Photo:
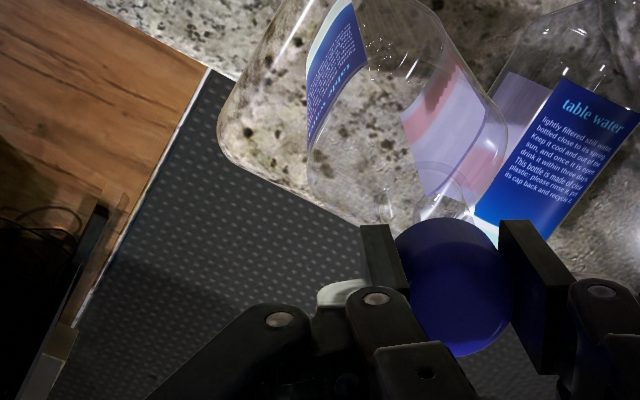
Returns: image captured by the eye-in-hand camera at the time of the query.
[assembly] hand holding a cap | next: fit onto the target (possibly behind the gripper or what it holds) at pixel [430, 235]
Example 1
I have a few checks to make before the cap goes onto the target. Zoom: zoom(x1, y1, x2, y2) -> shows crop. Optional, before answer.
zoom(320, 100, 560, 340)
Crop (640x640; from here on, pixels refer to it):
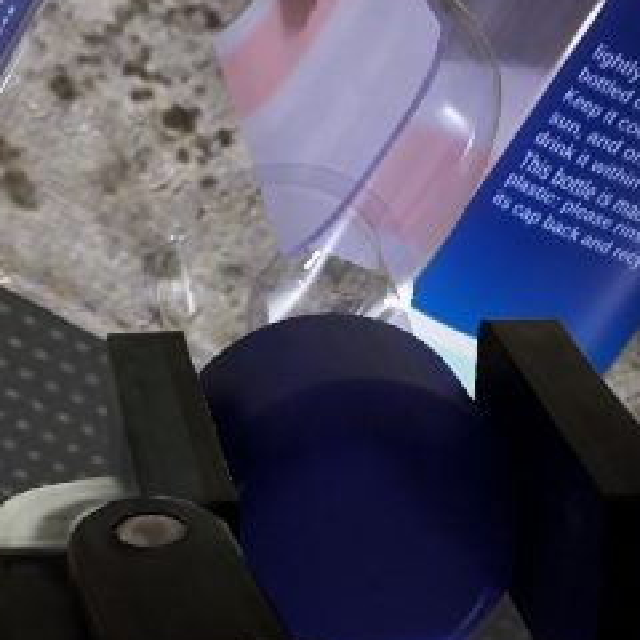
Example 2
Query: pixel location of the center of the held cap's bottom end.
(319, 459)
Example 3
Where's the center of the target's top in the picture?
(293, 361)
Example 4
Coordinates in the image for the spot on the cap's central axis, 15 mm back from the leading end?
(351, 529)
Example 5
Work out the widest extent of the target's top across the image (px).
242
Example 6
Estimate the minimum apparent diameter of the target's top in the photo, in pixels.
193
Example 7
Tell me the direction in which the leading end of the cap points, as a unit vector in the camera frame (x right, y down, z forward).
[-0.02, -0.32, 0.95]
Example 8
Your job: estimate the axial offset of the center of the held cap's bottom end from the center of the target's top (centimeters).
1.34
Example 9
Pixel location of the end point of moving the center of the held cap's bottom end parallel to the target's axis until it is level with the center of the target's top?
(296, 381)
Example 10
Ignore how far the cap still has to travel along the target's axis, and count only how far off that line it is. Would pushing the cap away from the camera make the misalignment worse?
Yes
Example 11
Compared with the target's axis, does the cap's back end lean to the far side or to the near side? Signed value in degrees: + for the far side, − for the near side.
-12
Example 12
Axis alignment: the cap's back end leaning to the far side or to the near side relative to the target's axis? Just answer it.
near side
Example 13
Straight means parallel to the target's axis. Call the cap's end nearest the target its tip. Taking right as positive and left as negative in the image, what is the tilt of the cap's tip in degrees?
-4°
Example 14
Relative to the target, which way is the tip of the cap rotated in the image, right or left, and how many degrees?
Left, 4 degrees
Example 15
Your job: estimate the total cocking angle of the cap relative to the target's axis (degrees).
13
